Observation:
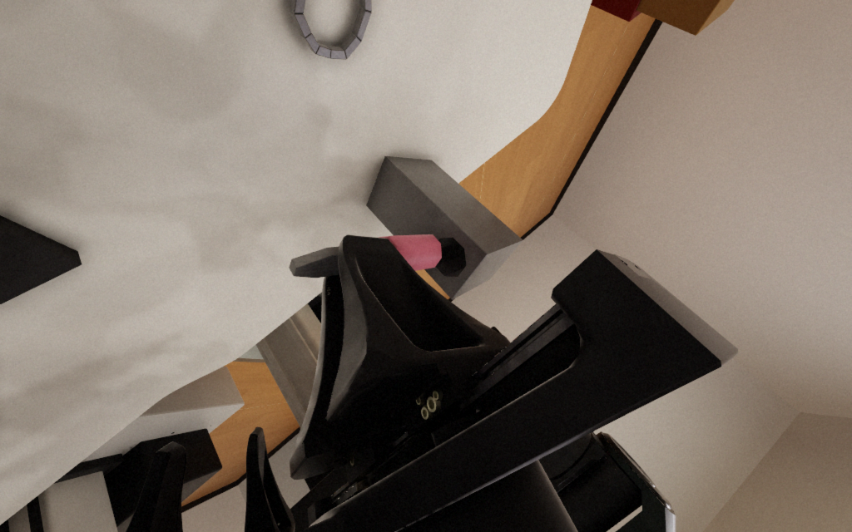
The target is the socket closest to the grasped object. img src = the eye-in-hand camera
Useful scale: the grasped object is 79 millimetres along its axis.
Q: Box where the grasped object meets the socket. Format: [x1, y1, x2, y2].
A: [390, 210, 500, 320]
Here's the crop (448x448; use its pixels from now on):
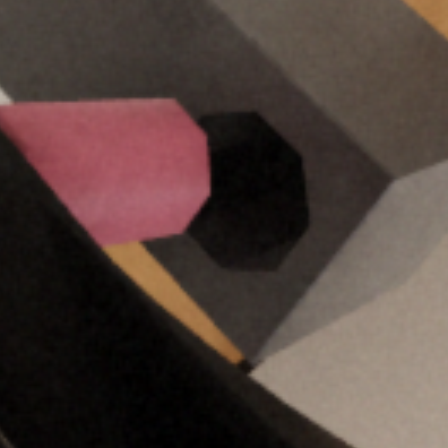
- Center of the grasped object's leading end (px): [161, 166]
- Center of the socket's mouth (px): [238, 192]
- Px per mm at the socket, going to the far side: 5.3
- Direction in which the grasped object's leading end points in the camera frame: [0.66, -0.11, 0.74]
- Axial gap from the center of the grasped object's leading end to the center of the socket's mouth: 12 mm
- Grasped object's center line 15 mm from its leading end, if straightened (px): [90, 186]
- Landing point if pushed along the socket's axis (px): [211, 151]
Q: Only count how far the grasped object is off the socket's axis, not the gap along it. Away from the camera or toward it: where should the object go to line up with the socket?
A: Toward it
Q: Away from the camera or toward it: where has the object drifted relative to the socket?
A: Away from it
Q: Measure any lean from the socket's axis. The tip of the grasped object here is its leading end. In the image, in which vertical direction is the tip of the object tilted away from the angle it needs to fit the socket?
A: Down
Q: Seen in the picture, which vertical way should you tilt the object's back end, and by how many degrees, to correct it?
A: Down, 7°
